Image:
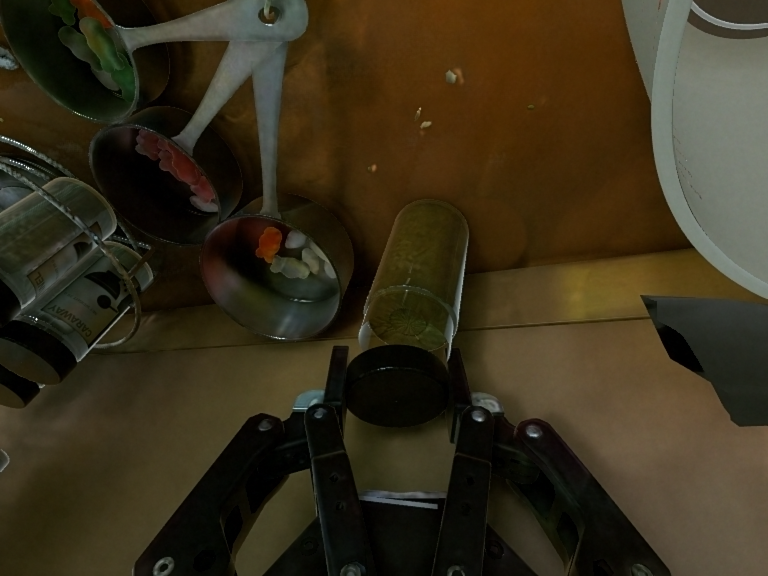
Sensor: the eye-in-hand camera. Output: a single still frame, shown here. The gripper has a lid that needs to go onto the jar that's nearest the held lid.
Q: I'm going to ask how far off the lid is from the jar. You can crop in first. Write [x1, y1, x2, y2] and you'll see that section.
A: [300, 230, 490, 420]
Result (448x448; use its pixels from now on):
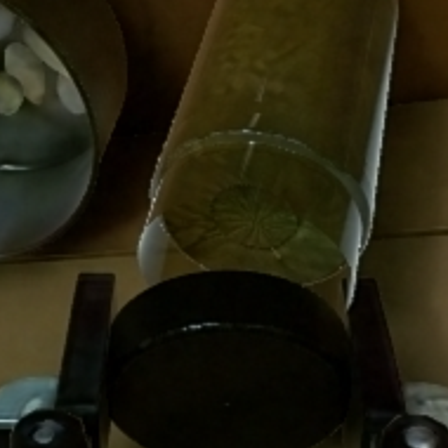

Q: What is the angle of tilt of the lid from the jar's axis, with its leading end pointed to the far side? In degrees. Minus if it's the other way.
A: 2

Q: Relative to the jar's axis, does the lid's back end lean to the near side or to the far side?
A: Near side

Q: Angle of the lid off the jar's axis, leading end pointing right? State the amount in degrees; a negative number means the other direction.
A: -12

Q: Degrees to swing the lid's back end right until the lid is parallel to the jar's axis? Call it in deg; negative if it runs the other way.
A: -12

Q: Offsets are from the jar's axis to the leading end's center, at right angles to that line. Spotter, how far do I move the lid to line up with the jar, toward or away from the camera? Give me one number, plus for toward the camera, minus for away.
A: +14 mm

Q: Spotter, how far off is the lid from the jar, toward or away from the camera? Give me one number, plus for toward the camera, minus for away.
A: -14 mm
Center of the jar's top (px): (256, 223)
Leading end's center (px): (227, 346)
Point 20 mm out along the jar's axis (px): (236, 305)
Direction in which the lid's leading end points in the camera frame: [0.01, -0.67, 0.74]

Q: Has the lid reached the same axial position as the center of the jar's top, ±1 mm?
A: No
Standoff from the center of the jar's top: 19 mm
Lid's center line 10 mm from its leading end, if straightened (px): (216, 391)
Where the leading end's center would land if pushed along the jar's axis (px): (245, 269)
